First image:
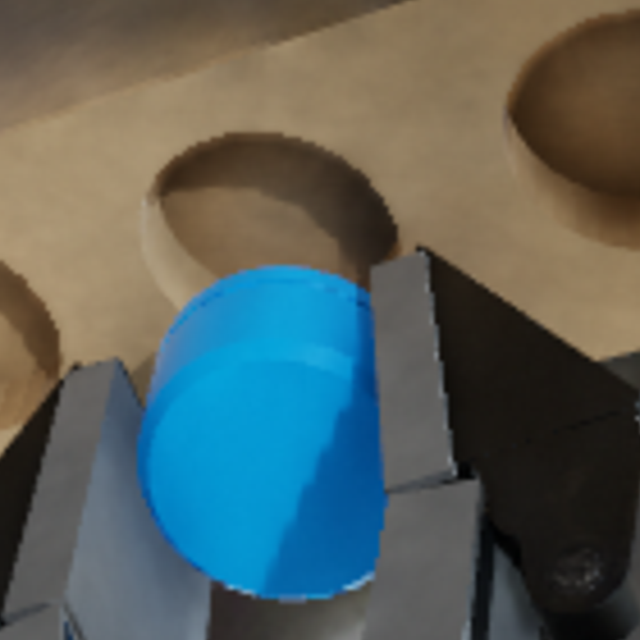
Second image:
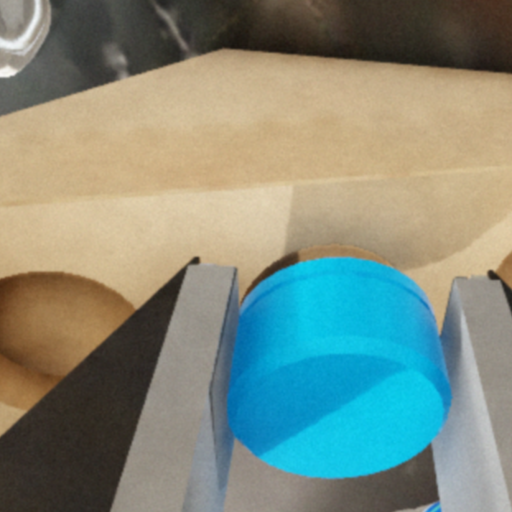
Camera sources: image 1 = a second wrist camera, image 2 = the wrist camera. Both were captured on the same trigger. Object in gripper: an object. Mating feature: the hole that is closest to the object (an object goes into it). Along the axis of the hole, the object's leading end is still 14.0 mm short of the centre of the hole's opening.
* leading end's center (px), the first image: (289, 389)
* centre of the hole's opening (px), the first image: (268, 244)
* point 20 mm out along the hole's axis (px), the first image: (241, 367)
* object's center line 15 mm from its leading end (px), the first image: (280, 477)
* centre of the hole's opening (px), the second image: (324, 317)
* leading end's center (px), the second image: (335, 330)
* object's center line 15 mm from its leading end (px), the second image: (340, 418)
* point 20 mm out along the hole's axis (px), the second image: (345, 403)
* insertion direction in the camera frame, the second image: [-0.18, -0.46, 0.87]
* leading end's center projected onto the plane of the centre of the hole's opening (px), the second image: (321, 276)
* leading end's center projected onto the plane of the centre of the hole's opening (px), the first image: (304, 303)
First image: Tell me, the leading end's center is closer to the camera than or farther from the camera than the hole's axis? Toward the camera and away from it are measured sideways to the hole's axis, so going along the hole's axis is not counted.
farther
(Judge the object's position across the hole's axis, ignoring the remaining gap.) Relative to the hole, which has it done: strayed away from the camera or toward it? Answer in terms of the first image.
away
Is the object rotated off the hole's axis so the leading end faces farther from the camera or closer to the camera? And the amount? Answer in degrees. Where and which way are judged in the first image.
farther, 10°
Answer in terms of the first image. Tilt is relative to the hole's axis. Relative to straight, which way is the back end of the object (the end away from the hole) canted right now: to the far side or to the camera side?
Camera side
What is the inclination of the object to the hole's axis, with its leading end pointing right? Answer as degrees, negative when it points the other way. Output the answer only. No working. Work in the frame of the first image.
-2
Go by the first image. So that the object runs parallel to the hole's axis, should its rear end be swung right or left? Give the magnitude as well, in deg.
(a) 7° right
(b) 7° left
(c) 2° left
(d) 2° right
c
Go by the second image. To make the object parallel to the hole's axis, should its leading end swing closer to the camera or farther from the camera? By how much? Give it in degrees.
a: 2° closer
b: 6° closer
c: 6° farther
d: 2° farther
c
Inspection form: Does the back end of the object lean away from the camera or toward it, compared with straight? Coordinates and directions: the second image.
The back end leans 6° away from the camera.
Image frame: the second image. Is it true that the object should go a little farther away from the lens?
Yes
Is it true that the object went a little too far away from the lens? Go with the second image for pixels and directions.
No
